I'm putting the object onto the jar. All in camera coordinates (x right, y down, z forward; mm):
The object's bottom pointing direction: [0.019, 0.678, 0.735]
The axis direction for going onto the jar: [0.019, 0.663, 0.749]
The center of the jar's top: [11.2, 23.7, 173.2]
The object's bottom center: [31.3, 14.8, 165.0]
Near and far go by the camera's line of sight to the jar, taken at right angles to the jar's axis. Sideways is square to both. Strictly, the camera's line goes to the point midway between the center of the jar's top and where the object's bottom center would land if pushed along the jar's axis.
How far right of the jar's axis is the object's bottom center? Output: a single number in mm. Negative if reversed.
19.8
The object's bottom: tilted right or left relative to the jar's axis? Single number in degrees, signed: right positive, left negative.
0
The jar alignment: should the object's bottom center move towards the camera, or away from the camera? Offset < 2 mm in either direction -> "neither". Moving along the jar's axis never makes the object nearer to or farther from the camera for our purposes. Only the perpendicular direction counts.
Towards
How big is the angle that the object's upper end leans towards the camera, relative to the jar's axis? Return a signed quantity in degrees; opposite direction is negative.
-1
